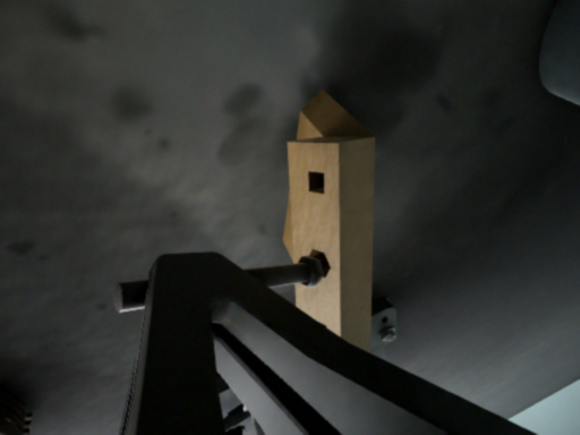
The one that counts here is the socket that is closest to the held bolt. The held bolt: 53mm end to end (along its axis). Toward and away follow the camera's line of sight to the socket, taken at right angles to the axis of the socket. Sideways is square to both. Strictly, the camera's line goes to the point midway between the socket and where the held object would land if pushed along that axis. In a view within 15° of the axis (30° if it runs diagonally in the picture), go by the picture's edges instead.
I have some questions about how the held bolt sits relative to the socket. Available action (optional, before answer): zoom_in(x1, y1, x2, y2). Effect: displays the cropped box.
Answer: zoom_in(200, 170, 390, 360)
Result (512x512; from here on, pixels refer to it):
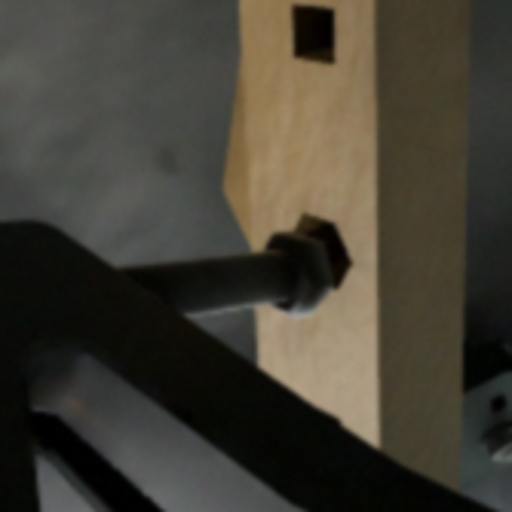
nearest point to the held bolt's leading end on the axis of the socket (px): x=254, y=284
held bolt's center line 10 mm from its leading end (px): x=238, y=280
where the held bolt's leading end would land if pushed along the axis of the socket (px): x=372, y=238

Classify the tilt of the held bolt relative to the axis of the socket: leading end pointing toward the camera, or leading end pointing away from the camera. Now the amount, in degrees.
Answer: 7° away
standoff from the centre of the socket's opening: 12 mm

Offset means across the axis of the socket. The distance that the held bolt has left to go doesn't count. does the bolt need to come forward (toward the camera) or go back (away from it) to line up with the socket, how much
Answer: back, 9 mm

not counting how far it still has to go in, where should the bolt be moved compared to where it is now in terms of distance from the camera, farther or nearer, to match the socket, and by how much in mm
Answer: farther, 9 mm
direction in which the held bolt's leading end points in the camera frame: [0.74, 0.02, 0.68]

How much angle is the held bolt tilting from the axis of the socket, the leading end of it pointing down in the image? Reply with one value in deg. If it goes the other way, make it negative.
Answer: 13

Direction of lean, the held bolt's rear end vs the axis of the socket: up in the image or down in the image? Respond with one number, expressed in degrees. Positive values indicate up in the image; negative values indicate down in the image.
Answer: 13
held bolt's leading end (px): x=306, y=271
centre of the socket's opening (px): x=319, y=251
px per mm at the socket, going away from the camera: 5.4
